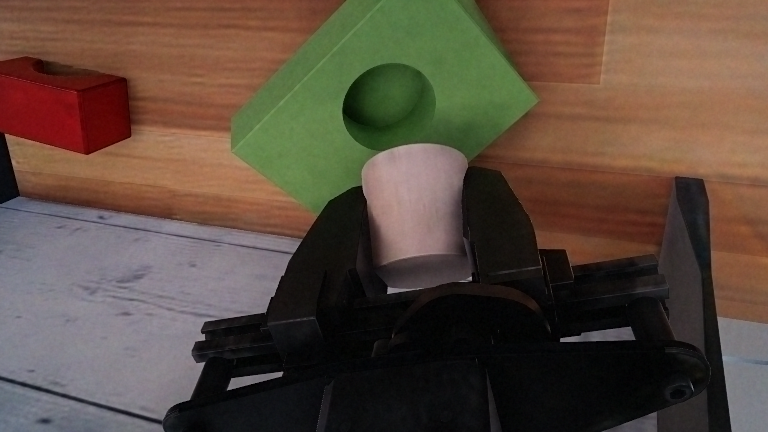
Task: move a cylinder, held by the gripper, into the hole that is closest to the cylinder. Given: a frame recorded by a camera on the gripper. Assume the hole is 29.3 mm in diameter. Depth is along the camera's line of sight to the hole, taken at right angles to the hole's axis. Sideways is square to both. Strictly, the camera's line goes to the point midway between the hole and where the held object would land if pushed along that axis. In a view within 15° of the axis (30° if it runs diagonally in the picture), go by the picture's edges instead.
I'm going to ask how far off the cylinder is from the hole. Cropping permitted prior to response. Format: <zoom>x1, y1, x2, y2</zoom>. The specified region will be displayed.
<zoom>280, 0, 590, 310</zoom>
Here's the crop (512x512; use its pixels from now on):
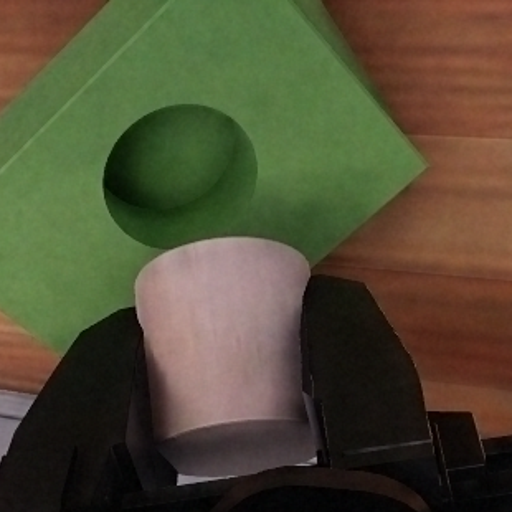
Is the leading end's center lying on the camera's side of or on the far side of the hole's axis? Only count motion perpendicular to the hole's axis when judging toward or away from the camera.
far side
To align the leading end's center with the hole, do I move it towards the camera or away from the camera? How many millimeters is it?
towards, 2 mm
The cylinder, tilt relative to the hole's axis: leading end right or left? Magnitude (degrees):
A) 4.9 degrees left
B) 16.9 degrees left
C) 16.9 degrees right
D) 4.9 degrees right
C
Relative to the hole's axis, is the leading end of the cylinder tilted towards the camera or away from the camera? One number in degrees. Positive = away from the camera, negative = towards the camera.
-28.7
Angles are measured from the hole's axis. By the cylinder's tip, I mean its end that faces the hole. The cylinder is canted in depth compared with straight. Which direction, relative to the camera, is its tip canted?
Toward the camera
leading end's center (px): (221, 278)
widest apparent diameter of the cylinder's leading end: 175 px
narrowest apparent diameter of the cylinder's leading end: 78 px
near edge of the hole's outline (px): (149, 113)
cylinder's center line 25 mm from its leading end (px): (238, 424)
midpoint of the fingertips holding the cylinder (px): (234, 345)
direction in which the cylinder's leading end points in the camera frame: [-0.08, -0.92, 0.38]
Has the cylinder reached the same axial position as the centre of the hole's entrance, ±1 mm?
no
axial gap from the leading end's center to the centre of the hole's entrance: 32 mm
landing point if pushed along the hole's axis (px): (181, 192)
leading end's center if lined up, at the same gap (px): (221, 264)
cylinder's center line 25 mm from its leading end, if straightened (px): (263, 365)
